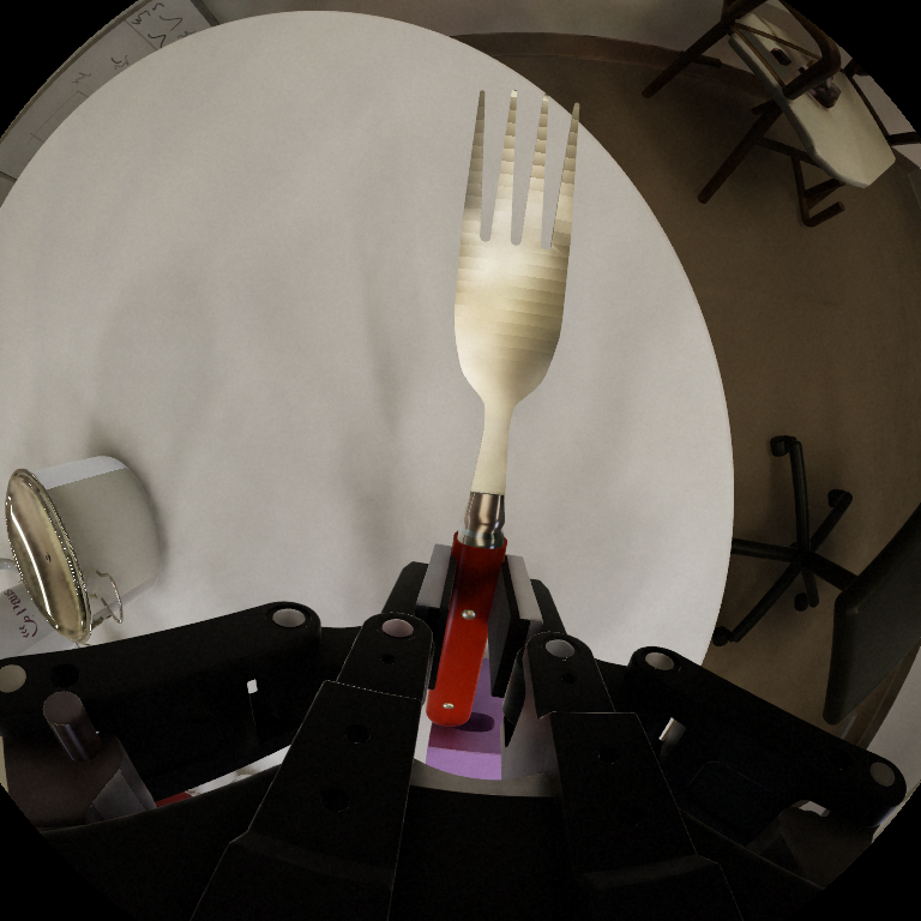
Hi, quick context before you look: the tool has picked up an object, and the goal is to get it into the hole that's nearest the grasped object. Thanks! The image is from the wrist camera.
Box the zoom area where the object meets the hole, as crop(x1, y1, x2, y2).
crop(330, 560, 540, 770)
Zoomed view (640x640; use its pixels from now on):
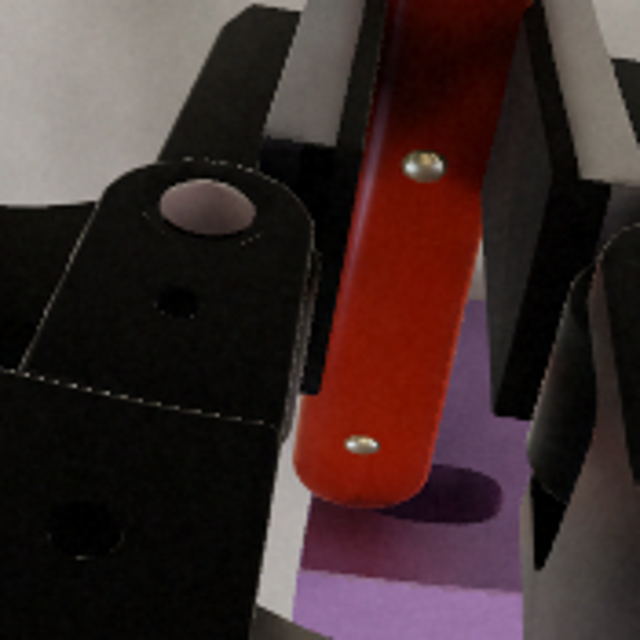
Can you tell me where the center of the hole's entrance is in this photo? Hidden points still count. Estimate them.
(430, 492)
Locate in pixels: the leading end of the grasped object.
(355, 494)
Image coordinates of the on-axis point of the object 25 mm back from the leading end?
(372, 391)
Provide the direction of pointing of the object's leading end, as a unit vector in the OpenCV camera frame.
[-0.10, 0.93, 0.35]
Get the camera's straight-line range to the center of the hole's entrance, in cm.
16.9 cm
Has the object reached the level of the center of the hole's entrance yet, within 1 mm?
Yes
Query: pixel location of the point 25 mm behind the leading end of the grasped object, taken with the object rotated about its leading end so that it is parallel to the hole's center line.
(377, 364)
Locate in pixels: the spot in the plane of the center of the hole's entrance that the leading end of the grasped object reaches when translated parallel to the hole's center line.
(354, 496)
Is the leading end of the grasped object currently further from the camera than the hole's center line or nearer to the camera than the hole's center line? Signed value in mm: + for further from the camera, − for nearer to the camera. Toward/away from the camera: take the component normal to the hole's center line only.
-3.1
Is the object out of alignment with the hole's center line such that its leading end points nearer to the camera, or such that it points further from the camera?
Further
